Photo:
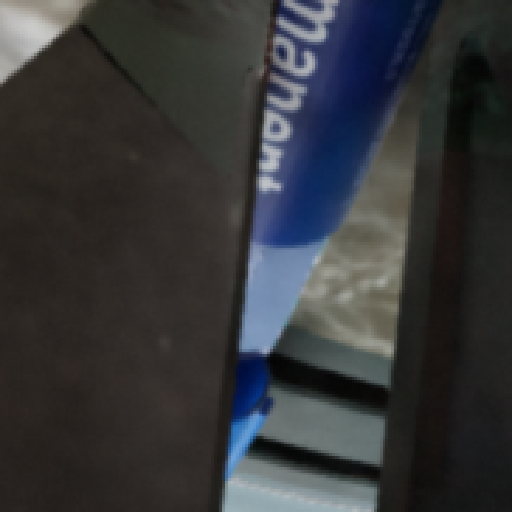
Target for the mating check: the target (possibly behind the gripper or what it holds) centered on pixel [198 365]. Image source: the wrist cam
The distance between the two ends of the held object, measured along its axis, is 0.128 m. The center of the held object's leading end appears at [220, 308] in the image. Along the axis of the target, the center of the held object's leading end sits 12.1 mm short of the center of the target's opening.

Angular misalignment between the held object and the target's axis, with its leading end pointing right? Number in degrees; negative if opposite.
+1
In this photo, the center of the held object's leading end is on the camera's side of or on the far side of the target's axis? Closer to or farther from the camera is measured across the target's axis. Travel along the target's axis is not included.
Far side
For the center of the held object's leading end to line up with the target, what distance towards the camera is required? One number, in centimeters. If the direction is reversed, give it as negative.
+0.24
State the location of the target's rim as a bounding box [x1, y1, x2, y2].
[130, 311, 265, 422]
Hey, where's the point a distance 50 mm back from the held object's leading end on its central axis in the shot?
[322, 38]
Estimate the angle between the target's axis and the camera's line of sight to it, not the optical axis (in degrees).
33°
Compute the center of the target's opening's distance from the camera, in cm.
13.5 cm
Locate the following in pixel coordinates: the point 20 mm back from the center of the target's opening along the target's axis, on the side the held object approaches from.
[231, 290]
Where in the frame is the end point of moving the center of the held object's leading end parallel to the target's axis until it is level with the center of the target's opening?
[201, 352]
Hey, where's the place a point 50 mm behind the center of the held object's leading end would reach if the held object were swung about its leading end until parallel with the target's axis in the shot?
[333, 34]
